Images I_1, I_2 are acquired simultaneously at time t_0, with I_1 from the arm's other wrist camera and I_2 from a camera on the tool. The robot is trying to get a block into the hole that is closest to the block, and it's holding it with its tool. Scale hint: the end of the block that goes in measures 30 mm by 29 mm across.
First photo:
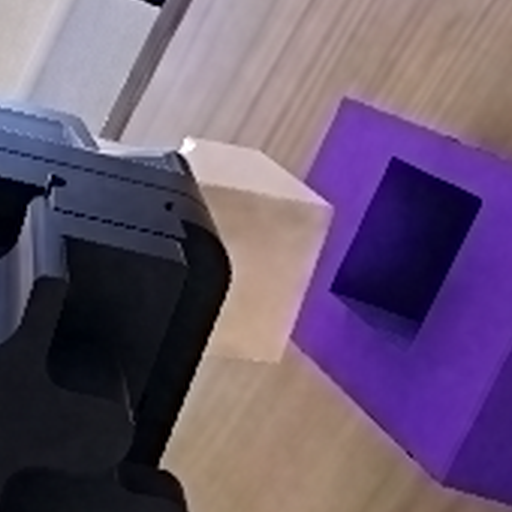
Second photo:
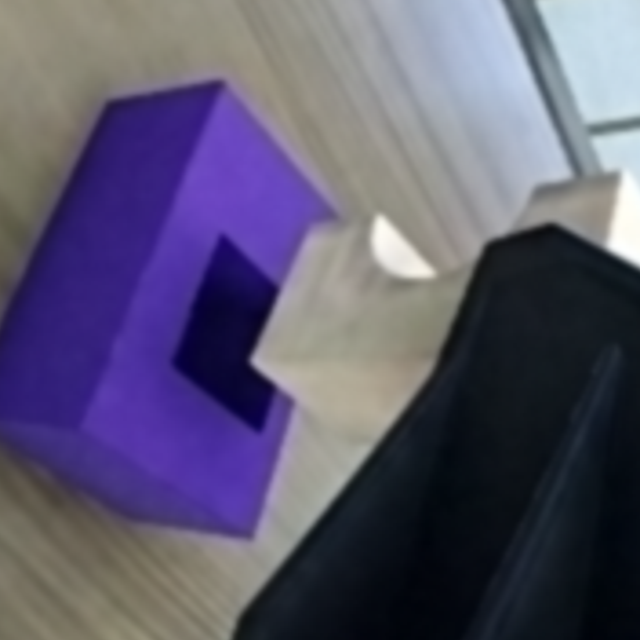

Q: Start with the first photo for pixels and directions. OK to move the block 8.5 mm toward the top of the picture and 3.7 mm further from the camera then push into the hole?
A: No. Tilt the block's back end 8° toward the top of the picture and 2° further from the camera, pivoting on its leading end. Turn it 4° anticlockwise, as seen from its back end. Then make that move, and push it straight in.

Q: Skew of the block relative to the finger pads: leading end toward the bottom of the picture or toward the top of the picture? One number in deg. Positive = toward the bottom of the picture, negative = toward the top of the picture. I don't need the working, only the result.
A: 2
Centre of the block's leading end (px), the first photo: (273, 253)
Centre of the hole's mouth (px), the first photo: (398, 249)
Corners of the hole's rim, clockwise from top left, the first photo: (392, 156), (484, 198), (406, 355), (327, 292)
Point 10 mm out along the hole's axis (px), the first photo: (356, 234)
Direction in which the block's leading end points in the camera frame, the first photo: [0.93, 0.17, 0.33]
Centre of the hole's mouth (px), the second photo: (240, 335)
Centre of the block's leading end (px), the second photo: (328, 336)
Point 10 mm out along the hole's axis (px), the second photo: (280, 335)
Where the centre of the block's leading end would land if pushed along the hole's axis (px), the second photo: (210, 337)
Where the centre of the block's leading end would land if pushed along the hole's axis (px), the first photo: (394, 295)

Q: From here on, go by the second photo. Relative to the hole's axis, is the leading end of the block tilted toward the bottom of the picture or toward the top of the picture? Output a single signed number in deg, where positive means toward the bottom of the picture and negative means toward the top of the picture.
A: 1
